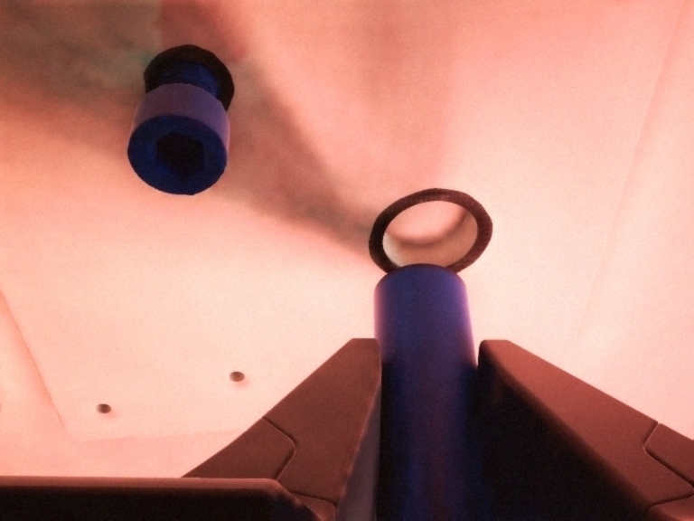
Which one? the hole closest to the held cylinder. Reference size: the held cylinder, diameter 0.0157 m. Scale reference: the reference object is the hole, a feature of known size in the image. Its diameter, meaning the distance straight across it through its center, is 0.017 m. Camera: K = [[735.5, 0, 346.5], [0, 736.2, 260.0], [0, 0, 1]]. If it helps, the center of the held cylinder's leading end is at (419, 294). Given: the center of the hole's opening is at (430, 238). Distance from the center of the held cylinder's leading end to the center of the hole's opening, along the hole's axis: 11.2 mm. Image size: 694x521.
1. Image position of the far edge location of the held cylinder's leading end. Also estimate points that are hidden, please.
(427, 323)
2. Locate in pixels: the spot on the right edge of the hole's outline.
(478, 227)
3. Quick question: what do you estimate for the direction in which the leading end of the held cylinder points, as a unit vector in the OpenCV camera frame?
[0.02, -0.71, 0.71]
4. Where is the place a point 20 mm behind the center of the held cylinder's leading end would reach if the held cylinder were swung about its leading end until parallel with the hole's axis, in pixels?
(440, 390)
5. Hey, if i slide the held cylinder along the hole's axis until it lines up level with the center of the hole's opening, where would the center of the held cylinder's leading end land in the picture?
(410, 249)
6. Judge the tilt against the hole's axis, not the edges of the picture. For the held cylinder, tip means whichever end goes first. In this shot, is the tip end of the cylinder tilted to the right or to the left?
It's tilted to the right.
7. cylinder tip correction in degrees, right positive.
-6
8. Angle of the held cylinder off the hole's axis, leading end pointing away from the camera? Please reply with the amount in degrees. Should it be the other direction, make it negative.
-1
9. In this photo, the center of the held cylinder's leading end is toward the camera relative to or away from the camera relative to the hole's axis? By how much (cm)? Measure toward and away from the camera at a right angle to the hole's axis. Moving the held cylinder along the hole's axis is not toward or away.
0.15 cm away
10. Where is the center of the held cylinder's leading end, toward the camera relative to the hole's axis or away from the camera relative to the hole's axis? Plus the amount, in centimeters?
0.15 cm away
